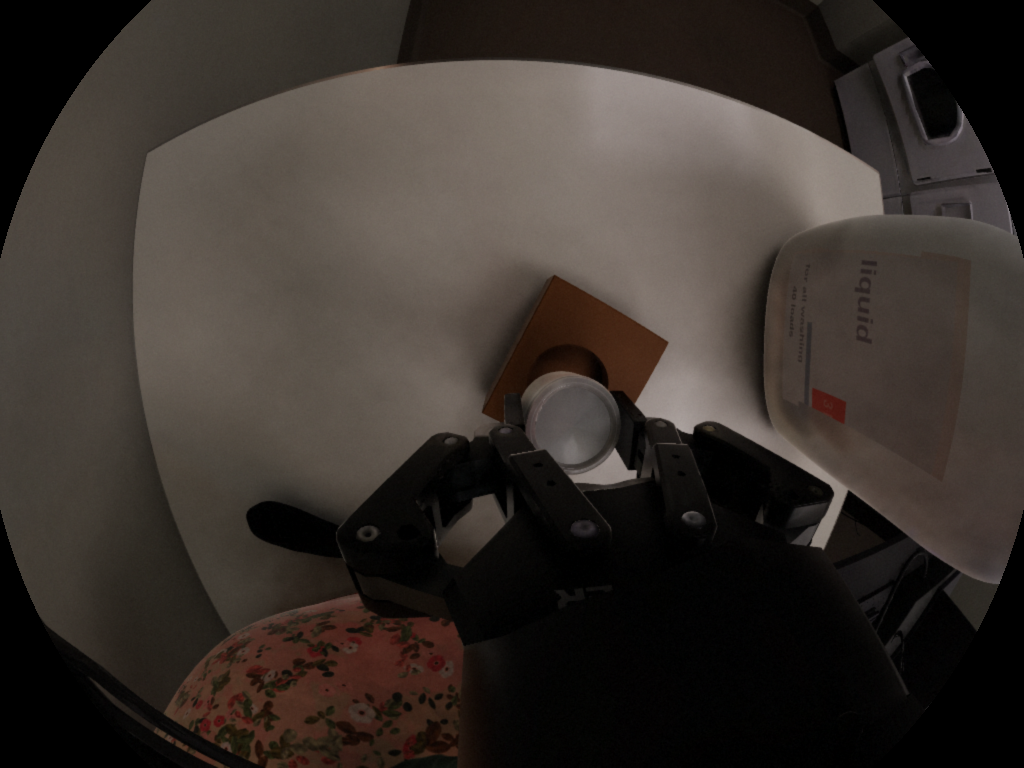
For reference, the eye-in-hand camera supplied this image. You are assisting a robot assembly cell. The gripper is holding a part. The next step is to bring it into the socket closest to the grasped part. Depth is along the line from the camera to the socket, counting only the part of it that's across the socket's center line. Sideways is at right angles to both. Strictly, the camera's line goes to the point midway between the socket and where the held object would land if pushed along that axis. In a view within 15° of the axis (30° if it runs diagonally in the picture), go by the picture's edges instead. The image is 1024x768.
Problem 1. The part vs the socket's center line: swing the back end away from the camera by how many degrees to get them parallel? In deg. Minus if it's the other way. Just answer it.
5.6

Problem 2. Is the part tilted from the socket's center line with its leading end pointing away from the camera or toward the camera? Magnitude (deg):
away, 5.6°

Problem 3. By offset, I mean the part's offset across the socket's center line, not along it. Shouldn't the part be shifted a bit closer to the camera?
Yes
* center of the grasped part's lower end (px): (561, 416)
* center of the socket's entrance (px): (567, 386)
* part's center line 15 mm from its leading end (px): (566, 423)
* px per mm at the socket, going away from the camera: 1.8
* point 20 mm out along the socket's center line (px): (573, 395)
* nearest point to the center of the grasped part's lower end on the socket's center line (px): (575, 397)
